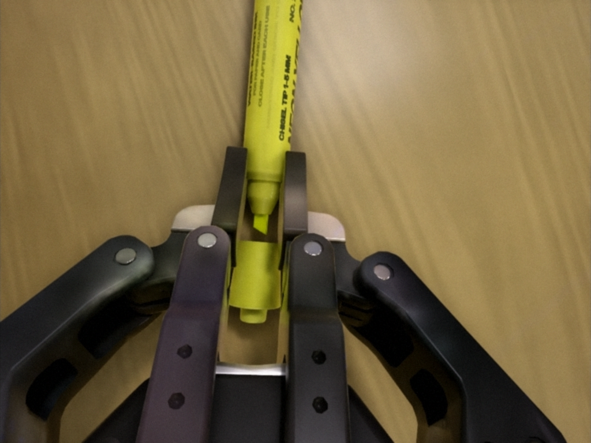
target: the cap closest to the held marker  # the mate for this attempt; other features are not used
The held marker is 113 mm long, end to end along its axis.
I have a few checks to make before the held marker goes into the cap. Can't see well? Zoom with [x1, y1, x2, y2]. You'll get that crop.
[210, 160, 320, 270]
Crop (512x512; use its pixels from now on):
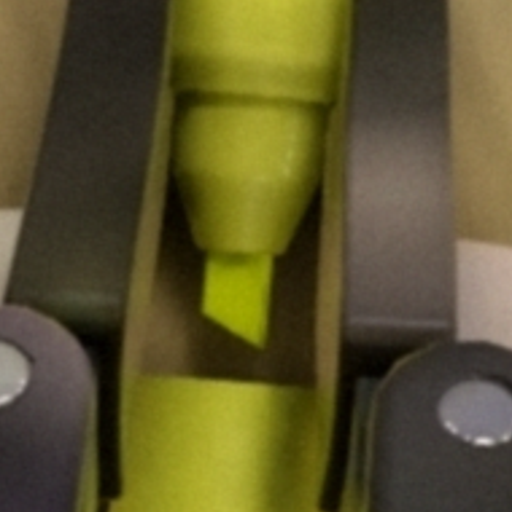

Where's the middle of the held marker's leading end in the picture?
[244, 345]

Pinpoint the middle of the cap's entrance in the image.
[231, 382]

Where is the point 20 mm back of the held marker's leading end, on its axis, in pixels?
[265, 93]

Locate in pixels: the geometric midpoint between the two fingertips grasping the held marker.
[253, 56]

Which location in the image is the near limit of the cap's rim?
[231, 382]

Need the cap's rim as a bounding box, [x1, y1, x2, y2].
[146, 375, 315, 389]

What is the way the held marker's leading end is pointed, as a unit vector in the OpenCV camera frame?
[-0.09, 0.99, 0.06]

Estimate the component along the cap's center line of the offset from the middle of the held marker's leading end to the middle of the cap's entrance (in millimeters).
3.0 mm

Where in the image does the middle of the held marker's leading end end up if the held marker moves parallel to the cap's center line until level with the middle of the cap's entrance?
[240, 383]

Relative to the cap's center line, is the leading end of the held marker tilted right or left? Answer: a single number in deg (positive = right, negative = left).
0

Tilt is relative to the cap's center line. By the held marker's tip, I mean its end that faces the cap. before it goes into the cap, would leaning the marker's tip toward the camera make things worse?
no

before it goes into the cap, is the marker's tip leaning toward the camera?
no
